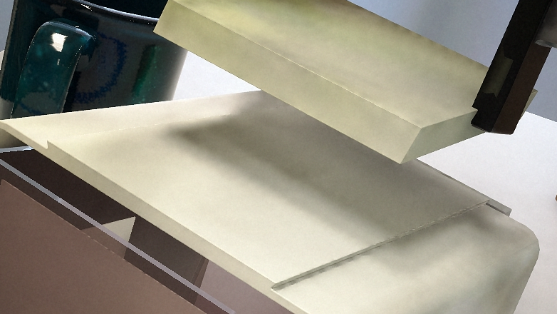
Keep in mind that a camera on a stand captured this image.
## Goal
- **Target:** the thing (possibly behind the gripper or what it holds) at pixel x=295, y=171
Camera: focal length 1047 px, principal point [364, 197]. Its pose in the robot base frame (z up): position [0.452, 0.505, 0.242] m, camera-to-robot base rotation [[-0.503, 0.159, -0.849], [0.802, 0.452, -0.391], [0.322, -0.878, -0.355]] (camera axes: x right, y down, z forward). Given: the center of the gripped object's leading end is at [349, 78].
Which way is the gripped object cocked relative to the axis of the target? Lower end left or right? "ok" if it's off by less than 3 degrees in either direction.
ok

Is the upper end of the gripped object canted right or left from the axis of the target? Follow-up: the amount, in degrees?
left, 1 degree

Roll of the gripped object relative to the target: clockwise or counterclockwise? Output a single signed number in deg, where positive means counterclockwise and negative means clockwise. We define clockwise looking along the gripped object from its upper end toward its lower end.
+2

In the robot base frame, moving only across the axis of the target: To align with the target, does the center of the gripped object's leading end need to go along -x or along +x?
+x

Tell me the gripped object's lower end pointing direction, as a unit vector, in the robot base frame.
[-0.02, 0.00, -1.00]

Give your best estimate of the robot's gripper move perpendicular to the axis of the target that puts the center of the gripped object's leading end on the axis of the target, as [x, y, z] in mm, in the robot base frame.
[13.1, 0.6, 0.0]

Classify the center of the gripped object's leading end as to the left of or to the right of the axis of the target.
right

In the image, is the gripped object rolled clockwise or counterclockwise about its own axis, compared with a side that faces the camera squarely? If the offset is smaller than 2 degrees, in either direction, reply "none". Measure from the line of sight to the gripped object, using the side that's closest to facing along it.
clockwise

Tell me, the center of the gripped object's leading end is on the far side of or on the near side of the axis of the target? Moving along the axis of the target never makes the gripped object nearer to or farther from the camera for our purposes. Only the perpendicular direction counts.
far side

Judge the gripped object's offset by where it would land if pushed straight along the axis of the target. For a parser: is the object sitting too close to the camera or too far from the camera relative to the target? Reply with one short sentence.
It is too far from the camera.

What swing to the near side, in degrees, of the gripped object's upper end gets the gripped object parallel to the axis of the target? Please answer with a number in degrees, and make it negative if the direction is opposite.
-1
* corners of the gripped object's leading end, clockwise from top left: [146, 32], [312, 17], [524, 118], [400, 165]
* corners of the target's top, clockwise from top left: [44, 137], [307, 99], [492, 198], [276, 284]
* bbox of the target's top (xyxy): [44, 99, 492, 284]
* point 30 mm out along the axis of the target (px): [329, 70]
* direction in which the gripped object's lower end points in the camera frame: [-0.31, 0.87, 0.37]
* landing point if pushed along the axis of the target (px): [319, 164]
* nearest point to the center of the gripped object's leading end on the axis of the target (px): [325, 82]
